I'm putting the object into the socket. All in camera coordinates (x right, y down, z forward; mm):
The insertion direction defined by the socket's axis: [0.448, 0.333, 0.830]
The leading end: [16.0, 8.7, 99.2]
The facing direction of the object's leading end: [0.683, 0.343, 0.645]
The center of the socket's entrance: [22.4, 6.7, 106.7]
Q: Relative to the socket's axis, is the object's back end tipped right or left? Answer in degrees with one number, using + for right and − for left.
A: -17
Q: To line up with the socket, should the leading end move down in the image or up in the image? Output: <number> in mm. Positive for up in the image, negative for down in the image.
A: 5
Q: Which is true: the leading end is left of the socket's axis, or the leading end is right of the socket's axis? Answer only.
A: Left
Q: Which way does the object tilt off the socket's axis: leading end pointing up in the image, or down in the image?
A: Down
